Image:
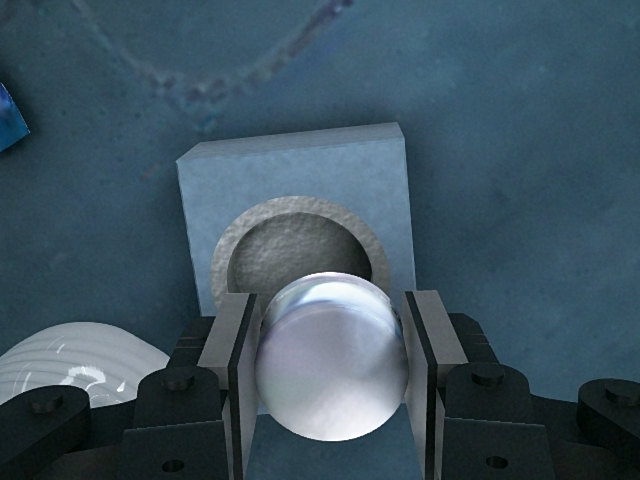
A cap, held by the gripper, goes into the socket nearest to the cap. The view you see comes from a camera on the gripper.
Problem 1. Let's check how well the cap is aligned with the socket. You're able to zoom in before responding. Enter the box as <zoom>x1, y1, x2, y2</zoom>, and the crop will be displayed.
<zoom>150, 110, 480, 440</zoom>
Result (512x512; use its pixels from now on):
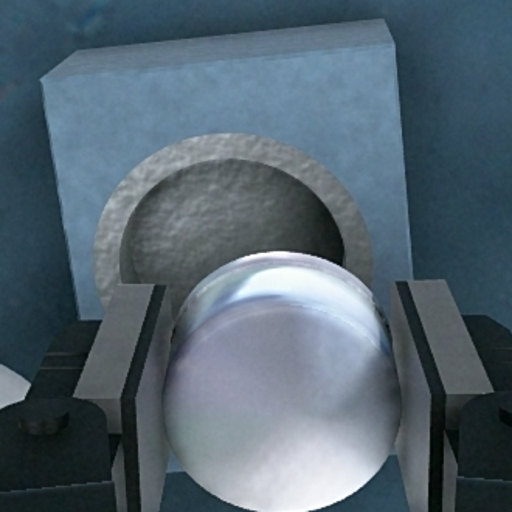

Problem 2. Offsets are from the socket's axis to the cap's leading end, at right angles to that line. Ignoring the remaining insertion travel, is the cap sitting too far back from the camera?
Yes.

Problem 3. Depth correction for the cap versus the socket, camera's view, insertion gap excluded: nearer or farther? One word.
nearer

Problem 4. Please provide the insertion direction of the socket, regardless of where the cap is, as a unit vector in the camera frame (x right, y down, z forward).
[0.04, -0.27, 0.96]

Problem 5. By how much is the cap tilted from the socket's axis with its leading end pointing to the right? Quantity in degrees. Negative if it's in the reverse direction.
-2

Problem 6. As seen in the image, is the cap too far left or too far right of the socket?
Too far right

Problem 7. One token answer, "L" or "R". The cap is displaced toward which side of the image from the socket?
R

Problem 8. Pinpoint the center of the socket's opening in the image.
(232, 266)

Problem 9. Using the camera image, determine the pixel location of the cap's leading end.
(281, 348)

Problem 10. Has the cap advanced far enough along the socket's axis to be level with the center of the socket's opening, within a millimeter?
no

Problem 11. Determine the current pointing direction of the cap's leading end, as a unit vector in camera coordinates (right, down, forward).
[0.02, -0.31, 0.95]

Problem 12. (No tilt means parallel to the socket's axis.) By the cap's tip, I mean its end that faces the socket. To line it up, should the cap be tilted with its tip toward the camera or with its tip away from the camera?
Tilt it 2° with its tip away from the camera.

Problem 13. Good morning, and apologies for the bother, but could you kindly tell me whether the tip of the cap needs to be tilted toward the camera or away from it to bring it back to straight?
Away

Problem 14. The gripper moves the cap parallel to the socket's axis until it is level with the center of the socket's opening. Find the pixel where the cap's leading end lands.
(285, 292)

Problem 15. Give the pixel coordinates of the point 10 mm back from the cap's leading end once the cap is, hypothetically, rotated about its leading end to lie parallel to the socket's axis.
(279, 378)
